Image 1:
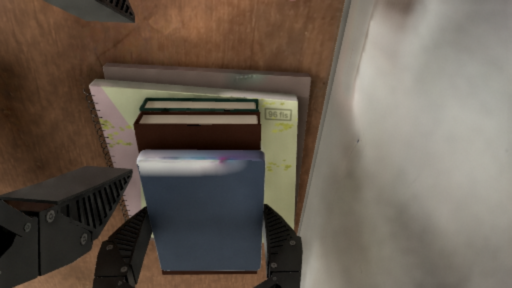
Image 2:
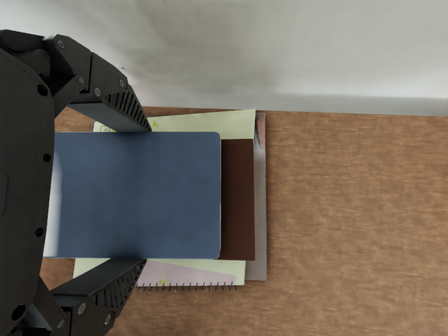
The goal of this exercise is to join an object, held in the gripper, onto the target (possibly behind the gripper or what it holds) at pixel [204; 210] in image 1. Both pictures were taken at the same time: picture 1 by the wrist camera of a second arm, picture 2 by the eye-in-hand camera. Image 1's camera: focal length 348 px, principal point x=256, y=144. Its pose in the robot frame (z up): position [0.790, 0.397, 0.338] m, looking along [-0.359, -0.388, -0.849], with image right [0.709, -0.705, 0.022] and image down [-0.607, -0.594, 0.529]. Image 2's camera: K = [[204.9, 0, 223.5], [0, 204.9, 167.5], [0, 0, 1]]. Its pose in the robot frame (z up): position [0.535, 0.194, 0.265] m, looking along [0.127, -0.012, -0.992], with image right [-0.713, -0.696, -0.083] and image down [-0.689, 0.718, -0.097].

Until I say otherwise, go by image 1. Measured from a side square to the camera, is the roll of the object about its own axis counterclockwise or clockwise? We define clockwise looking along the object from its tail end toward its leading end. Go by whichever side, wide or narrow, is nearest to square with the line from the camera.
counterclockwise
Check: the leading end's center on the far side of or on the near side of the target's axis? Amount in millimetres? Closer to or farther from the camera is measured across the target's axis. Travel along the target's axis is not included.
7.5 mm to the near side
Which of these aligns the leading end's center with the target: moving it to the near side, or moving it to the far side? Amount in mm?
7.5 mm to the far side
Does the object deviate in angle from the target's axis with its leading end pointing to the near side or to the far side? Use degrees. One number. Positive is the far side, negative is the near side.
-4
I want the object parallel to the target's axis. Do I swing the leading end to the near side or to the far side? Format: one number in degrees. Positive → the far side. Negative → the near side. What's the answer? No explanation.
4
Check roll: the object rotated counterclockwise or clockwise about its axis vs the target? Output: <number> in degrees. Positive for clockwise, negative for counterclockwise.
0
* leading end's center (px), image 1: x=207, y=212
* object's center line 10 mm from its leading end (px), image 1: x=206, y=220
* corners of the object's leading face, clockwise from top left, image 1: x=139, y=148, x=265, y=149, x=260, y=260, x=163, y=260
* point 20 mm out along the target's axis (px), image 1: x=202, y=225
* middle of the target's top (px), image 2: x=148, y=197
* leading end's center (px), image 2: x=136, y=192
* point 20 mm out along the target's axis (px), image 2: x=137, y=198
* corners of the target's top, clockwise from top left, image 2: x=54, y=141, x=253, y=137, x=255, y=261, x=45, y=255
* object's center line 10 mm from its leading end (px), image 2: x=131, y=193
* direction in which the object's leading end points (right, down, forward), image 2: [0.02, 0.09, 1.00]
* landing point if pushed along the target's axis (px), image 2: x=141, y=192
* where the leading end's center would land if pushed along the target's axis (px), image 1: x=208, y=205
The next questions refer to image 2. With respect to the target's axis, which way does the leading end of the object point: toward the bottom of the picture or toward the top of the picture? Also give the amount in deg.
1° up
